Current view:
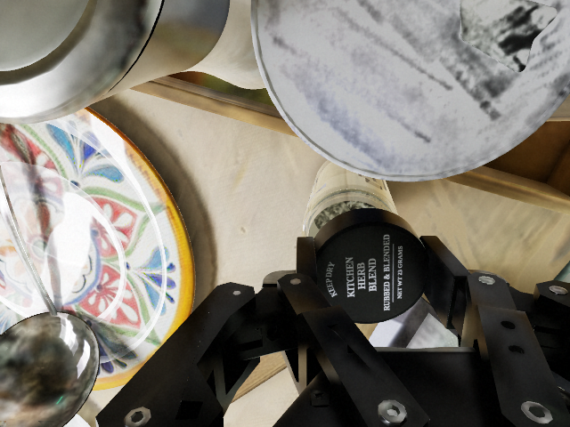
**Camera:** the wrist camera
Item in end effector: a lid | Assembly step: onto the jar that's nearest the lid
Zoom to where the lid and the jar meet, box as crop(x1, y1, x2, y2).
crop(230, 160, 460, 390)
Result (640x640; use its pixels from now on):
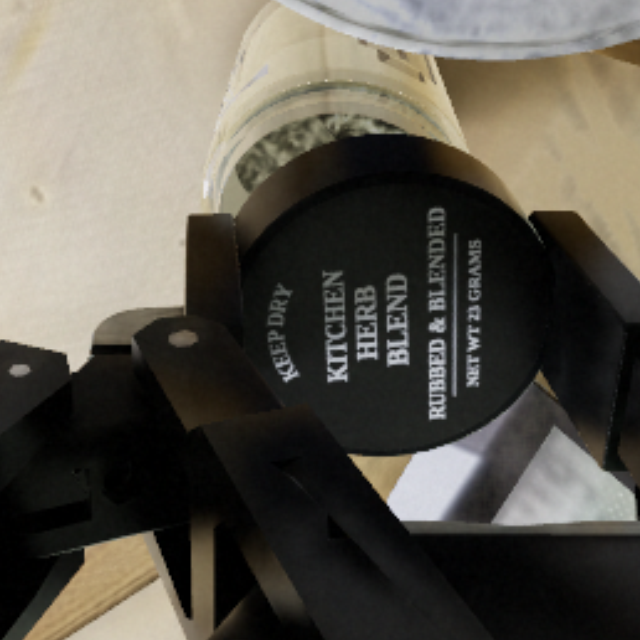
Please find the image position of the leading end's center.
(374, 276)
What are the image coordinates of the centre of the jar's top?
(337, 231)
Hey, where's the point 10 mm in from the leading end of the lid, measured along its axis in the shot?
(385, 309)
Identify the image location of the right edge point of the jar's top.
(479, 224)
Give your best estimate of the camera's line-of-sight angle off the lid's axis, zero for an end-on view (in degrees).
31°
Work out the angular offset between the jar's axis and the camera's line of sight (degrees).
24°
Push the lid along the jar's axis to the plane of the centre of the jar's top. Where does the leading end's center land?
(373, 261)
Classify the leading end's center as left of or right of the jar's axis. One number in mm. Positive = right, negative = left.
5.3
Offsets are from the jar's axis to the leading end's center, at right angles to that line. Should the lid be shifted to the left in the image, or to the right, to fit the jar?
It should be shifted to the left.
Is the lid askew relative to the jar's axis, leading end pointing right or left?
left
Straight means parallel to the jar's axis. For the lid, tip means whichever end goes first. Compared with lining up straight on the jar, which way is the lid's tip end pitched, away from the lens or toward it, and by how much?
Toward the lens, 4°
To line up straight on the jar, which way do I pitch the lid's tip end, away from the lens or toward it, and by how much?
Away from the lens, 4°
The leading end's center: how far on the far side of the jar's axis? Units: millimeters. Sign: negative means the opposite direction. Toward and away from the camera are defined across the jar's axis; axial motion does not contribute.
5.6
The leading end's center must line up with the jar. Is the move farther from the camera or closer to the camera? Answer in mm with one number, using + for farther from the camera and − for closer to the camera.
-5.6
